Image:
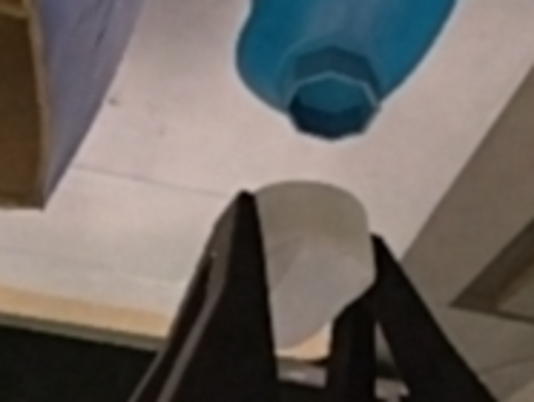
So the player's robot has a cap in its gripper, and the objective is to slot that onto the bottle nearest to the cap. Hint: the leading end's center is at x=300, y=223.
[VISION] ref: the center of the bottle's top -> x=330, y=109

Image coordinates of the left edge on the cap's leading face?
x=232, y=222

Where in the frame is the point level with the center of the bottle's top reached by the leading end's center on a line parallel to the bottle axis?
x=307, y=116

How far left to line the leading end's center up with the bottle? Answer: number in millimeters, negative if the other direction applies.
-6.1

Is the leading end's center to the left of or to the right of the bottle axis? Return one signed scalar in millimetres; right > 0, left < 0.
-6.1

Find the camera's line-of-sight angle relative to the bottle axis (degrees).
45°

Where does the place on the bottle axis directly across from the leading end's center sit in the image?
x=327, y=216

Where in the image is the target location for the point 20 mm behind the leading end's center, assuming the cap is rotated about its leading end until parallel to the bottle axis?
x=294, y=301

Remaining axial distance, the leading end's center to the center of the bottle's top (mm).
35.1 mm

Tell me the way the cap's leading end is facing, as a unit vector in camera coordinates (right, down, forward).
[0.00, -0.69, 0.72]
